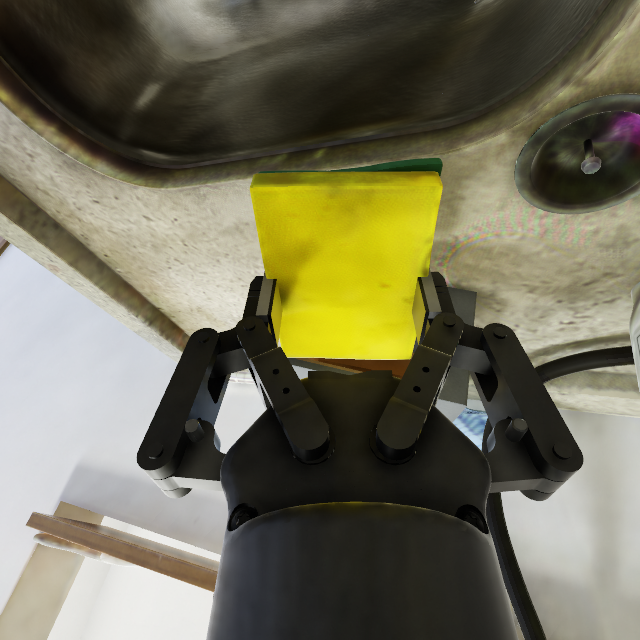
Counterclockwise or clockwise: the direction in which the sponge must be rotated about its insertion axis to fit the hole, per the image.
clockwise

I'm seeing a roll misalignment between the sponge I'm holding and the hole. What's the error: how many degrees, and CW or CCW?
13° CCW

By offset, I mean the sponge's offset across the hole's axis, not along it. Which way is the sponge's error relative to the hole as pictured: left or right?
Left

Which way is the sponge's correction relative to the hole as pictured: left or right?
Right

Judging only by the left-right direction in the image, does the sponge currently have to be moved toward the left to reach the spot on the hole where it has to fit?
No

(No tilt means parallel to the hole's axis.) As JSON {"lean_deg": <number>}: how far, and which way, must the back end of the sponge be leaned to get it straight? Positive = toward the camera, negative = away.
{"lean_deg": 13}

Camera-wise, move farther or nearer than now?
Farther

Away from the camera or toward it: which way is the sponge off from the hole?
toward

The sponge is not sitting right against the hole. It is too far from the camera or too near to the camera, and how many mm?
Too near to the camera, by 2 mm.
